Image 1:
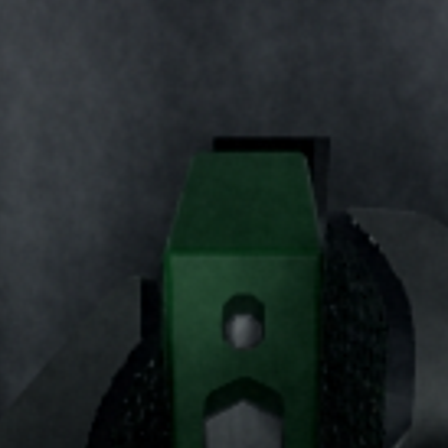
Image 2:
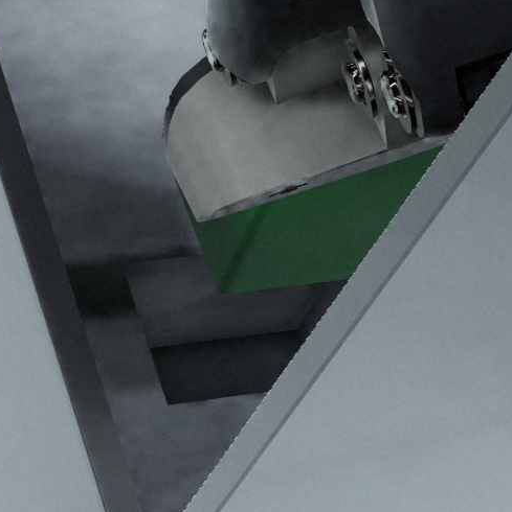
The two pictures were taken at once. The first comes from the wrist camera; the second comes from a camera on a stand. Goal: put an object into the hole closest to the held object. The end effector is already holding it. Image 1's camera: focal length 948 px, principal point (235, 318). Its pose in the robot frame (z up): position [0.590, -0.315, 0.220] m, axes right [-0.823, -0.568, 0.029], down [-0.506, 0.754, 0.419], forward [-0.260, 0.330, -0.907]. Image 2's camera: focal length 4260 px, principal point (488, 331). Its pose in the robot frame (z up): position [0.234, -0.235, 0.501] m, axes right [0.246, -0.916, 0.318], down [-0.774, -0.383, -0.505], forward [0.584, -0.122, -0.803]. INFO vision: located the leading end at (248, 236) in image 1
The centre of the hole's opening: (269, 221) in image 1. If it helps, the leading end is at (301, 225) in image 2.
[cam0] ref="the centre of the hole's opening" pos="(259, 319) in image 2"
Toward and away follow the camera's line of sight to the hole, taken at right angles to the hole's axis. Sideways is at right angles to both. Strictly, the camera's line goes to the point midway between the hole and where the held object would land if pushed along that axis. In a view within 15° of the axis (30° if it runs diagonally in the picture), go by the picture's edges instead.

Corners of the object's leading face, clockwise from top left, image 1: (190, 150), (306, 149), (303, 317), (195, 317)
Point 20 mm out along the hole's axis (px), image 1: (277, 260)
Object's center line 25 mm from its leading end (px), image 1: (246, 290)
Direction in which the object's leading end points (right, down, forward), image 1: [0.02, -0.40, 0.92]
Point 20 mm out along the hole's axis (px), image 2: (303, 238)
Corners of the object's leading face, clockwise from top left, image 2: (169, 176), (382, 153), (431, 273), (216, 300)
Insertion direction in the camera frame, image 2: [-0.32, 0.50, 0.80]
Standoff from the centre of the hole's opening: 15.3 mm
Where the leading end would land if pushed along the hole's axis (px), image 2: (267, 287)
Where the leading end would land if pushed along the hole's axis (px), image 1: (245, 208)
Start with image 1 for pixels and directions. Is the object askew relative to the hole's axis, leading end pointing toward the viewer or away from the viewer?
Away
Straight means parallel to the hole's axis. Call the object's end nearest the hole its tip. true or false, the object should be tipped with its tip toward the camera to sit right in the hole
true
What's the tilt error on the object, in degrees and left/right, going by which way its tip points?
3° right
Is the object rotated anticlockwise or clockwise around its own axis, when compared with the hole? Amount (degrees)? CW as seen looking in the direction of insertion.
1 degree anticlockwise
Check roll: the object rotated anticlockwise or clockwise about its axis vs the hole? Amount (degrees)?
1 degree anticlockwise
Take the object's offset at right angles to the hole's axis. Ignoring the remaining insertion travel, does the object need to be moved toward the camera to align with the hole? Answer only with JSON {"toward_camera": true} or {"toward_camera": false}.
{"toward_camera": false}
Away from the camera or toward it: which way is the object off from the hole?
toward
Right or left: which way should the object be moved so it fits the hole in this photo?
right
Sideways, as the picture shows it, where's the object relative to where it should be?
Too far left
